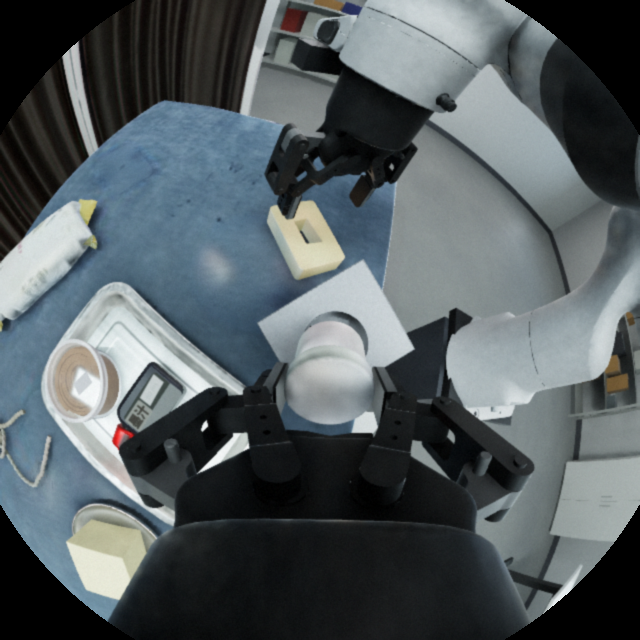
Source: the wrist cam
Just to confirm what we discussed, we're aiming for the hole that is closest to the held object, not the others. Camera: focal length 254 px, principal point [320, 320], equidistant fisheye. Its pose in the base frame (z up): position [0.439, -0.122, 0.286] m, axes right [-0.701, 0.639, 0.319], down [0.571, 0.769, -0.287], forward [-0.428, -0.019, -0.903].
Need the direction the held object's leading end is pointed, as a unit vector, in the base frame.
[-0.67, -0.32, -0.67]

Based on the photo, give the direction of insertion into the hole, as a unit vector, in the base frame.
[-0.50, 0.00, -0.87]

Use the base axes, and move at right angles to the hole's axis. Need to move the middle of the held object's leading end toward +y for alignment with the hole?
Yes

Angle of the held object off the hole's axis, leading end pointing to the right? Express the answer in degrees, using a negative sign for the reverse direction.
-1

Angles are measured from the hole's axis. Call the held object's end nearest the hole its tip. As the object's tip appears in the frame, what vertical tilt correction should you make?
Tip tilted down

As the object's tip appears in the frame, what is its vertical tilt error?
Tip tilted up

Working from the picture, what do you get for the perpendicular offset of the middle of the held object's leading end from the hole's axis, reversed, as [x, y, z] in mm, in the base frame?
[-2.4, 1.2, 1.4]
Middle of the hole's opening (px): [335, 344]
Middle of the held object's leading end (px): [330, 349]
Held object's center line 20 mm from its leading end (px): [330, 365]
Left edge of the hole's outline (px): [301, 344]
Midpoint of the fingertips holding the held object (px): [329, 381]
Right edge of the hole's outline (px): [368, 344]
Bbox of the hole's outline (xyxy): [301, 311, 368, 377]
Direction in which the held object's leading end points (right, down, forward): [0.05, -0.44, 0.90]
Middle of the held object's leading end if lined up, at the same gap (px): [334, 347]
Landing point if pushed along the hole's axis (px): [331, 345]
